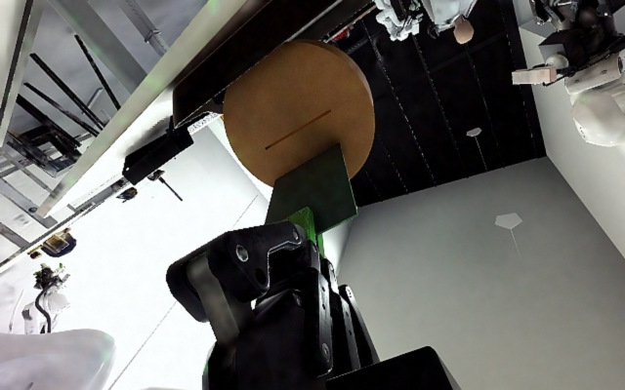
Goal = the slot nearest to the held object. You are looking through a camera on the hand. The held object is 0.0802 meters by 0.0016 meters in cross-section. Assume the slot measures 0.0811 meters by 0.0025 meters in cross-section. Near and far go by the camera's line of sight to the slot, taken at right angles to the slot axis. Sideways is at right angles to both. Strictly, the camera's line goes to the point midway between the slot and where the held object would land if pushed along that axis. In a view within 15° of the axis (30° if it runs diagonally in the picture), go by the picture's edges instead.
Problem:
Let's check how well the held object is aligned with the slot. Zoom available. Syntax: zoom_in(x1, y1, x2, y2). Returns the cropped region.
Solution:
zoom_in(250, 80, 390, 220)
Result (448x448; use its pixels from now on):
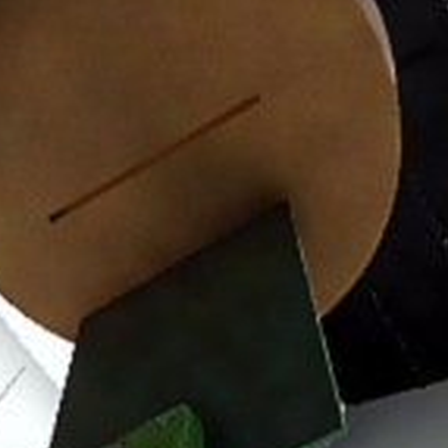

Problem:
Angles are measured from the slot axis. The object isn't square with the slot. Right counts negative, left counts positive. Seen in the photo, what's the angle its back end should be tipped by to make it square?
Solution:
8°

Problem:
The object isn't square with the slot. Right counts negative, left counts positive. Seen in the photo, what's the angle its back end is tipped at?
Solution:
-8°

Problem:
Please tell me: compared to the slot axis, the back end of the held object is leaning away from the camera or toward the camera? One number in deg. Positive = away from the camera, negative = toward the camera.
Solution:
-5

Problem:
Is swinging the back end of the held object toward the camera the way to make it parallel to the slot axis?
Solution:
No

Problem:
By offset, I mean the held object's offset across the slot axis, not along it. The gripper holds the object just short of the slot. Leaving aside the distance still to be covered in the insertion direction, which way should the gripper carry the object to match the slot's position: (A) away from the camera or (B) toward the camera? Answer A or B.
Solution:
B

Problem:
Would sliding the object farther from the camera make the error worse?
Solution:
Yes

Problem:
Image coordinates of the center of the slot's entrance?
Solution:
(147, 162)

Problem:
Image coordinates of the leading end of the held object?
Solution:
(180, 262)

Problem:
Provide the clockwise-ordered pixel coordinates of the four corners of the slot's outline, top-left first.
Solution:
(47, 217), (257, 92), (261, 100), (51, 223)

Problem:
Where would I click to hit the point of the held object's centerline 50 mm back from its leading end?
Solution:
(177, 340)

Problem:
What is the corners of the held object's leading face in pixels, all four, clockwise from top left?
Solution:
(80, 318), (287, 197), (289, 201), (83, 321)

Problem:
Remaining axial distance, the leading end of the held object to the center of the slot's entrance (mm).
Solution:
5.9 mm

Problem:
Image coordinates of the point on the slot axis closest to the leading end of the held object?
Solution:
(143, 168)

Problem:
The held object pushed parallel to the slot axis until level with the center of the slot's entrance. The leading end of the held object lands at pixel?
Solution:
(184, 254)
